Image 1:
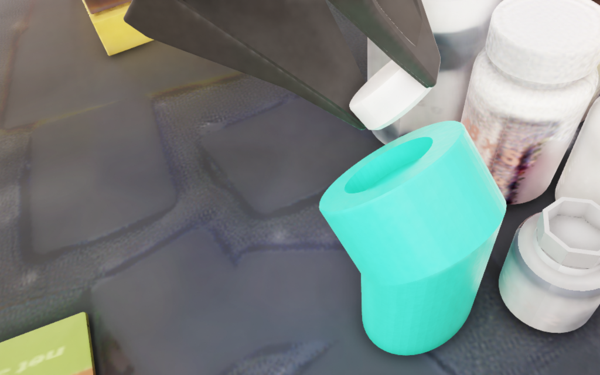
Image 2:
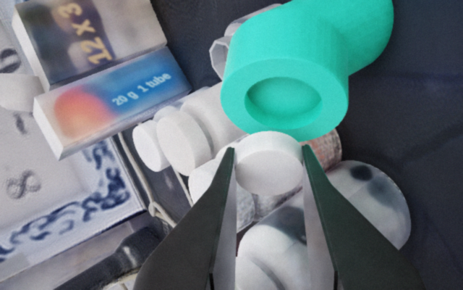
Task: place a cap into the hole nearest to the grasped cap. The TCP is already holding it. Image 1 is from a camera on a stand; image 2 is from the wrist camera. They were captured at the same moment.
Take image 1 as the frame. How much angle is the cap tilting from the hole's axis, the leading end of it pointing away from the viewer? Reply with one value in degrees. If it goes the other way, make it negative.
1
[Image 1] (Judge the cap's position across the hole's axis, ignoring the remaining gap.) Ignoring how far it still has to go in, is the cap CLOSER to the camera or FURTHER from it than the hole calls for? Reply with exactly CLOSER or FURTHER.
FURTHER
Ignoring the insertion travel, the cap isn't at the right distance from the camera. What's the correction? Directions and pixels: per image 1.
Bring it closer to the camera.
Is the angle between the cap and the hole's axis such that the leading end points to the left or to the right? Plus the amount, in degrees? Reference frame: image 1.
10 deg right
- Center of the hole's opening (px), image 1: [387, 164]
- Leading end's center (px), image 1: [404, 103]
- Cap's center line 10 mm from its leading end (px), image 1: [383, 78]
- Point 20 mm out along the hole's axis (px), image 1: [352, 107]
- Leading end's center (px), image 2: [267, 153]
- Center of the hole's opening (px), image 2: [283, 104]
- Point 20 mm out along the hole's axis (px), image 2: [279, 146]
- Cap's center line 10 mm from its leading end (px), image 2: [268, 172]
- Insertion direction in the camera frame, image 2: [0.13, -0.80, 0.59]
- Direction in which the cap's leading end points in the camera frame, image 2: [0.01, -0.72, 0.70]
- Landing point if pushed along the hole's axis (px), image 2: [270, 130]
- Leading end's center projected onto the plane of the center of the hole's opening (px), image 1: [423, 134]
